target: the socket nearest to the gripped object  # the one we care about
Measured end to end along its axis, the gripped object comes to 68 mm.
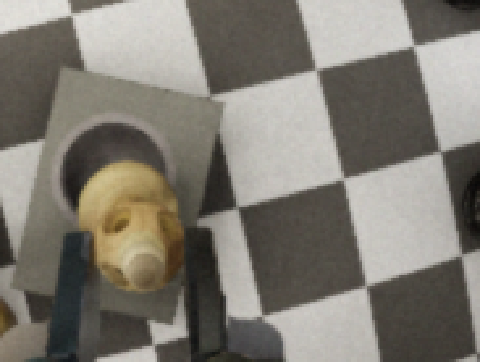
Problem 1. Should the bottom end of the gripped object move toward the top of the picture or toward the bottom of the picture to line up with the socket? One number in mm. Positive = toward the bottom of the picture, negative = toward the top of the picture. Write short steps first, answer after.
Leading end at [126, 209], socket at [113, 176]
Gap along the axis ≈ 6.5 mm
Pushed straight in, it lands at [126, 208]
Its miss has a component of 32.0 px toward the bottom of the picture
Scale that way ≈ 3.37 px/mm
Offset = 32.0 / 3.37 = 9.5 mm
Final answer: -9.5

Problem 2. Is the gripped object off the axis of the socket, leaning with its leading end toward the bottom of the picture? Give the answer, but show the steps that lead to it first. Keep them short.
Leading end at [126, 209]
50 mm back along its center line: [142, 253]
If it were straight, that would be at [126, 224]
The difference has a component of 29.7 px toward the bottom of the picture
At about 4.53 px/mm, that's 29.7 / 4.53 = 6.6 mm
Its rear end leans asin(6.6 / 50) = 8° that way, so its leading end points toward the top of the picture
Final answer: No

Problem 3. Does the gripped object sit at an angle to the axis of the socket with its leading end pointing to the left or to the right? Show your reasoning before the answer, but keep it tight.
Leading end at [126, 209]
50 mm back along its center line: [142, 253]
If it were straight, that would be at [126, 224]
The difference has a component of 15.8 px to the right
At about 4.56 px/mm, that's 15.8 / 4.56 = 3.5 mm
Its rear end leans asin(3.5 / 50) = 4° that way, so its leading end points to the left
Final answer: Left

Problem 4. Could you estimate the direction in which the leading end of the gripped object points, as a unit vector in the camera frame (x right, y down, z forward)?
[-0.05, -0.12, 0.99]
